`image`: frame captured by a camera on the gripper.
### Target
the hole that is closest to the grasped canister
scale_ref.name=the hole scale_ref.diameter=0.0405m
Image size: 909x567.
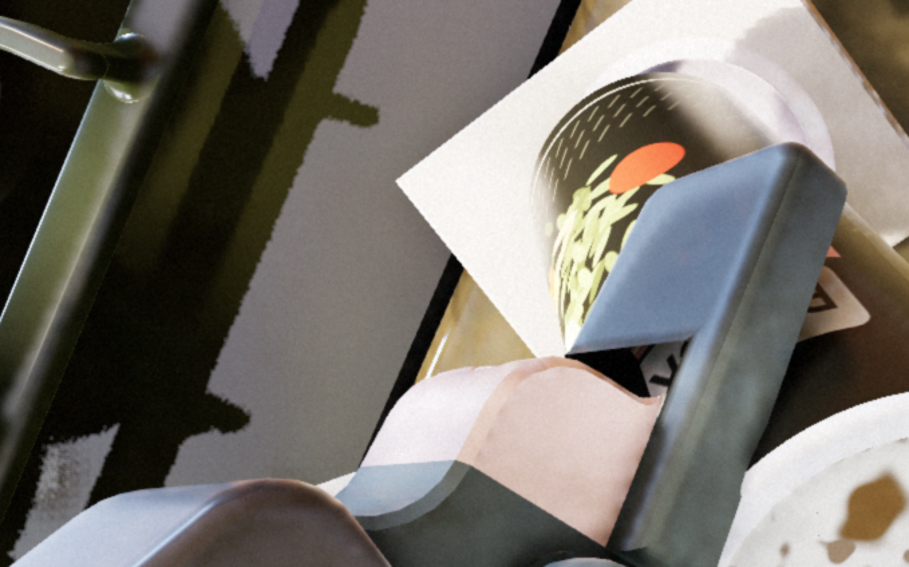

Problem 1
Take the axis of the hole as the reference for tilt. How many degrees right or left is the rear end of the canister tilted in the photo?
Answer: 18° right.
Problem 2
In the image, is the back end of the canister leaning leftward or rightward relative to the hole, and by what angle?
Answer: Rightward, 18°
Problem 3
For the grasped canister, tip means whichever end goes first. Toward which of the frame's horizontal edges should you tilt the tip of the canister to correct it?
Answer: Toward the bottom edge
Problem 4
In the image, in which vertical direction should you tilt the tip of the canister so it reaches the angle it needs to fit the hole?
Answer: Down
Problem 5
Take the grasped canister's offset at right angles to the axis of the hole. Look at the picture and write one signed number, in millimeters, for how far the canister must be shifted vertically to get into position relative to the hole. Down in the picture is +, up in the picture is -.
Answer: +1.3 mm
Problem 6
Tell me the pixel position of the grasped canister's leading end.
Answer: (655, 194)
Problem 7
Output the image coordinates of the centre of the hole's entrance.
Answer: (696, 175)
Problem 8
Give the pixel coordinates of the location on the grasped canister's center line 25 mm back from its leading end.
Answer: (694, 260)
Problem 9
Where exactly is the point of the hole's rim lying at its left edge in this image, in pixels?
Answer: (580, 172)
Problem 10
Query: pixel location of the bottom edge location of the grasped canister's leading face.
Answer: (653, 310)
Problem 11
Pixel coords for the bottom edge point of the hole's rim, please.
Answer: (696, 287)
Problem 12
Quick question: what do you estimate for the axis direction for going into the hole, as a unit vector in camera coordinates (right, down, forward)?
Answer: [0.09, -0.21, 0.97]
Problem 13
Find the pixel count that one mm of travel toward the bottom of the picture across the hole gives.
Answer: 5.6
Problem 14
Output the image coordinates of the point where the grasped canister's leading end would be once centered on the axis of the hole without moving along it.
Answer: (688, 203)
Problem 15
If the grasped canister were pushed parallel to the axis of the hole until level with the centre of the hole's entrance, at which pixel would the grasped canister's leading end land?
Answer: (667, 167)
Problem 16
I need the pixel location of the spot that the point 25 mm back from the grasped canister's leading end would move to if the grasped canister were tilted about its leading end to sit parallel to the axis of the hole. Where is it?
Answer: (636, 241)
